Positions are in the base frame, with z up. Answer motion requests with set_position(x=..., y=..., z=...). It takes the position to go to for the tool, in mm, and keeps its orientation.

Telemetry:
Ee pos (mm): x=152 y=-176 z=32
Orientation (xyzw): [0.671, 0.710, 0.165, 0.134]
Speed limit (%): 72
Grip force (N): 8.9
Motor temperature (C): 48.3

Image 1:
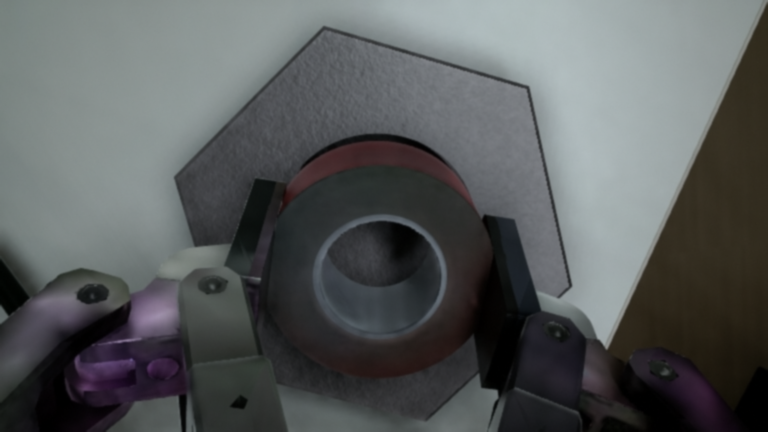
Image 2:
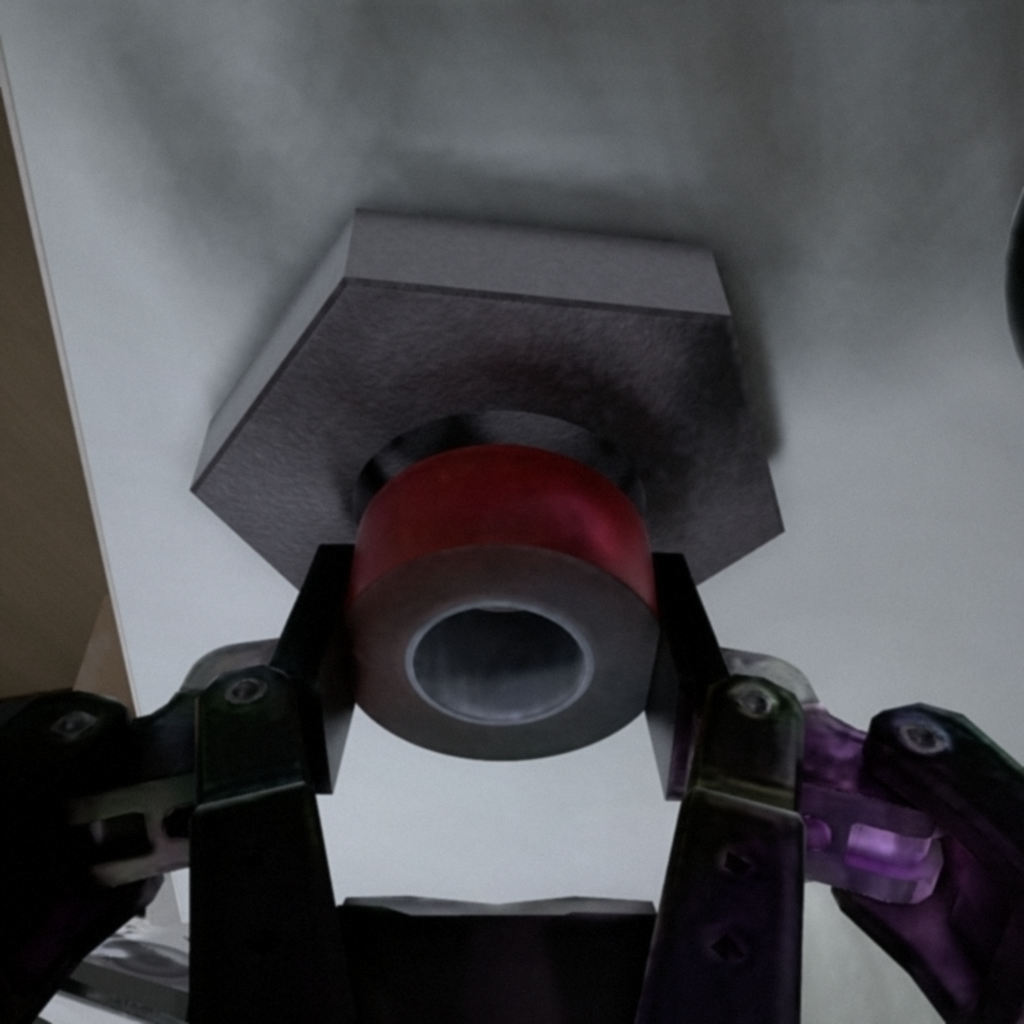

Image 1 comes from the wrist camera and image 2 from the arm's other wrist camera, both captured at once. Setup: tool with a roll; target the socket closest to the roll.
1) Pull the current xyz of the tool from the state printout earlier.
x=152 y=-176 z=32
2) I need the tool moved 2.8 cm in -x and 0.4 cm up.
set_position(x=124, y=-176, z=36)
